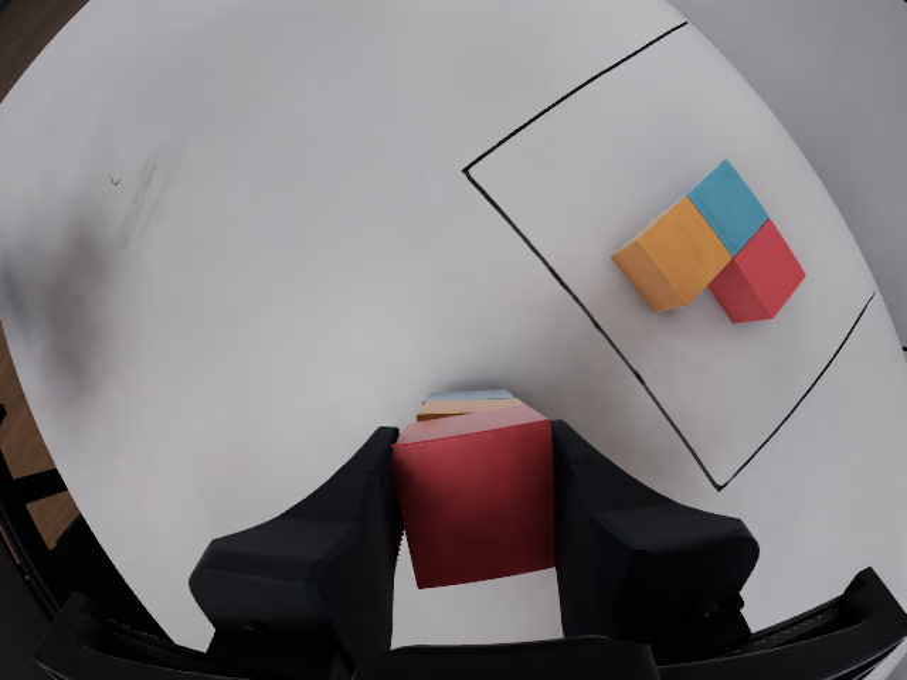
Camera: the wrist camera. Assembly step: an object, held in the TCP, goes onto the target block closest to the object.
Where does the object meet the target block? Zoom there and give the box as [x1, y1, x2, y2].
[390, 360, 610, 580]
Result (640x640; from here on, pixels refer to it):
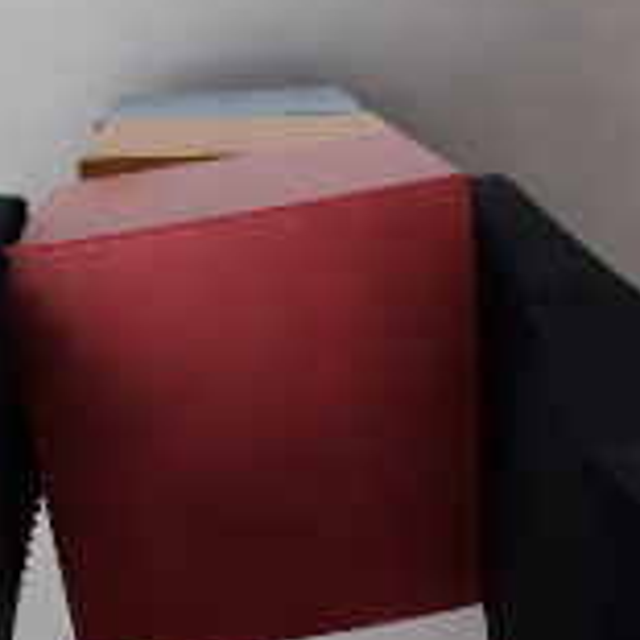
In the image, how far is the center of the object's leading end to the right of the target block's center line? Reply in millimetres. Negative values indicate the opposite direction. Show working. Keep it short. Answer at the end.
Leading end at (251, 325), target block at (252, 319)
Gap along the axis ≈ 2.9 mm
Pushed straight on, it lands at (250, 318)
Its miss has a component of 1.6 px left
Scale that way ≈ 8.52 px/mm
Offset = 1.6 / 8.52 = 0.2 mm
=> -0.2
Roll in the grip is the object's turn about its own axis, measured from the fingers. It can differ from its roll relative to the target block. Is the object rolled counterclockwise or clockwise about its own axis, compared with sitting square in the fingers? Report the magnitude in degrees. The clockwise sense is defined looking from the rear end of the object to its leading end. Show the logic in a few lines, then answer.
Across its leading end, its midline runs from (81, 351) to (420, 294)
Square in the fingers, that would run from (79, 327) to (422, 318)
So it's rolled about 8° counterclockwise
=> 8° counterclockwise
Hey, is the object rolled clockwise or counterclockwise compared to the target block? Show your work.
Across its leading end, its midline runs from (81, 351) to (420, 294)
Matched to the target block, that would run from (79, 329) to (422, 317)
So it's rolled about 8° counterclockwise
=> Counterclockwise
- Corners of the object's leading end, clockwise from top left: (50, 184), (395, 126), (442, 451), (112, 507)
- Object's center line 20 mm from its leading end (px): (259, 375)
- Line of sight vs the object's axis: 15°
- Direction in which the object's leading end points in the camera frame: [0.01, 0.05, 1.00]
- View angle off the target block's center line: 16°
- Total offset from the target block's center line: 0.2 mm
